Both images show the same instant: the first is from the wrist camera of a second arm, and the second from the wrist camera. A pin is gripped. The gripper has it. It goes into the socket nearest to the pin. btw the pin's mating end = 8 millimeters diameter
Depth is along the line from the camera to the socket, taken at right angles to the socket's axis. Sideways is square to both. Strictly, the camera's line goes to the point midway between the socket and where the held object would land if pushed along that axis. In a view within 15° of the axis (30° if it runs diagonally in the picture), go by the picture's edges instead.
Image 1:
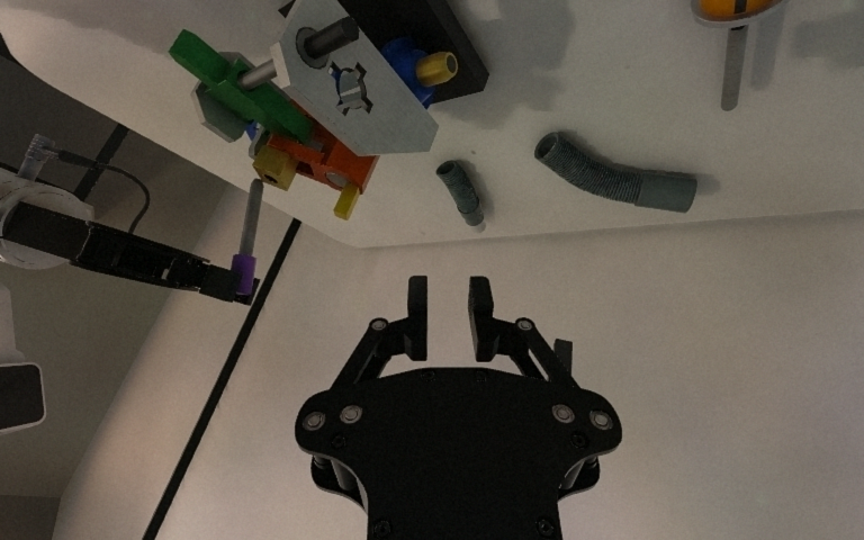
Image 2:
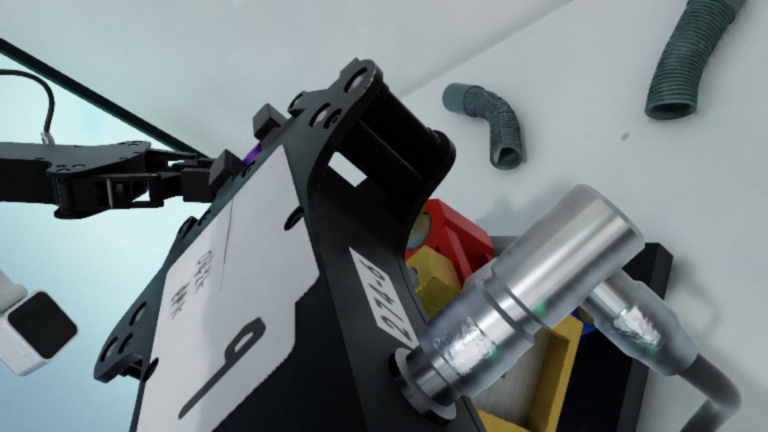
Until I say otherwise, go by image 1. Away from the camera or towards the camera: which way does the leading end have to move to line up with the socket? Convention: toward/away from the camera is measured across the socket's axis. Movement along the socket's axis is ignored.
Towards

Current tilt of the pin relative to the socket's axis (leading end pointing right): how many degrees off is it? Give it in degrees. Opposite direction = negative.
-15

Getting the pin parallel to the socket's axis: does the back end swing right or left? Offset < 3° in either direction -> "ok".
Left
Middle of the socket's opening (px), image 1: [270, 178]
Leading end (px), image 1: [258, 179]
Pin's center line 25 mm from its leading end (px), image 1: [252, 215]
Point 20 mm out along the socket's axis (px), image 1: [256, 205]
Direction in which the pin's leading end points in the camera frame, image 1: [0.08, -0.98, 0.18]
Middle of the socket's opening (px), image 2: [408, 278]
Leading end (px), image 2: [415, 285]
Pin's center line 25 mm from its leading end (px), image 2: [366, 244]
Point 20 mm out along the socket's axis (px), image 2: [369, 256]
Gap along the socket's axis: 2.1 mm
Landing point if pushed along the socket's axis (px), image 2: [419, 287]
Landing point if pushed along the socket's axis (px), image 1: [259, 176]

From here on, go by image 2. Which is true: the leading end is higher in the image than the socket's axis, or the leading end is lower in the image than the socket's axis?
Lower

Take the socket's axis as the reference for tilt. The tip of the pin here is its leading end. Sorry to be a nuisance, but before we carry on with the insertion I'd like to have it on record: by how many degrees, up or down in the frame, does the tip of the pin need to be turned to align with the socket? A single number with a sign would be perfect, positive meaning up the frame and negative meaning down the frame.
+10°

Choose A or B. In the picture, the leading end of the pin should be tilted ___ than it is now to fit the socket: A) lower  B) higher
B
